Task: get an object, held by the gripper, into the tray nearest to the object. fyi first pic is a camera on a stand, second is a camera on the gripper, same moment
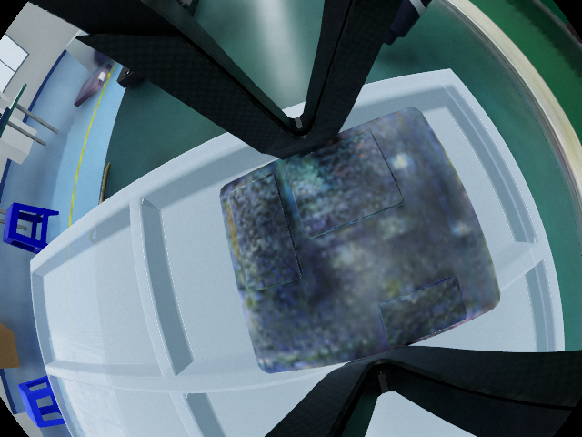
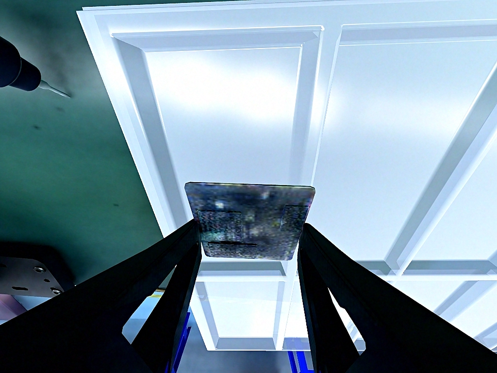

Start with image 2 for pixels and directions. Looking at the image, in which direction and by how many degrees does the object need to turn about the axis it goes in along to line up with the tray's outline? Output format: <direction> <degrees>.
counterclockwise 2
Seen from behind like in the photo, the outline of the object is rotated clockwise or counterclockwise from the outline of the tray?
clockwise
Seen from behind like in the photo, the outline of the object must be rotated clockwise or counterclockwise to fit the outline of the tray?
counterclockwise
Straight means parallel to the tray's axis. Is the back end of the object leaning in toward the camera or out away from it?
away
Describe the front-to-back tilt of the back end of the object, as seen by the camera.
Leaning away from the camera
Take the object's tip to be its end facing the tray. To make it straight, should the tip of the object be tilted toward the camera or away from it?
The tip should be tilted 10° away from the camera.
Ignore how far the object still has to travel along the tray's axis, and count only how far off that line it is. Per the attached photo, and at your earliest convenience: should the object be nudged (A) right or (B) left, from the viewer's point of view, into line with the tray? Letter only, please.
B
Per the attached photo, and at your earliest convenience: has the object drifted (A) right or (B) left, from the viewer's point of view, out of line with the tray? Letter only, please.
A
